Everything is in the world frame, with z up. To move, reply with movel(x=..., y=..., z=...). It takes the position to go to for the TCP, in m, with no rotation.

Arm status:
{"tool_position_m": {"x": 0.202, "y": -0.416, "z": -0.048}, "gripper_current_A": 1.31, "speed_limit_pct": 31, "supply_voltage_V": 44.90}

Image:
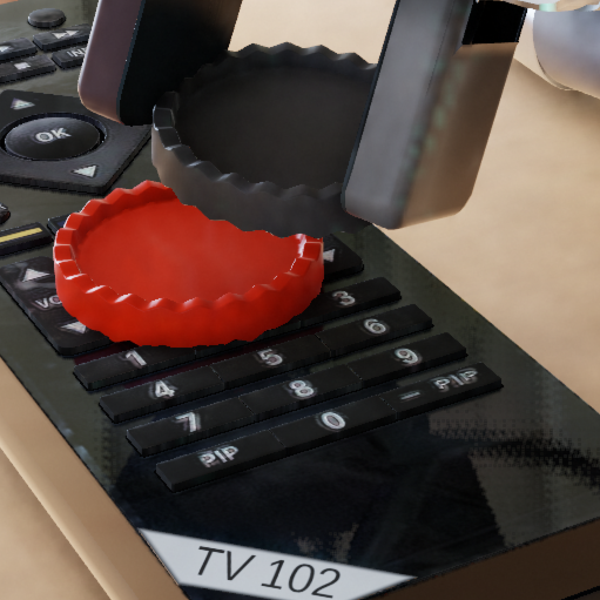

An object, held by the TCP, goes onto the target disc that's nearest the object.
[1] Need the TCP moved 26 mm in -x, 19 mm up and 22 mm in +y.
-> movel(x=0.176, y=-0.394, z=-0.029)
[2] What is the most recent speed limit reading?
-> 31%
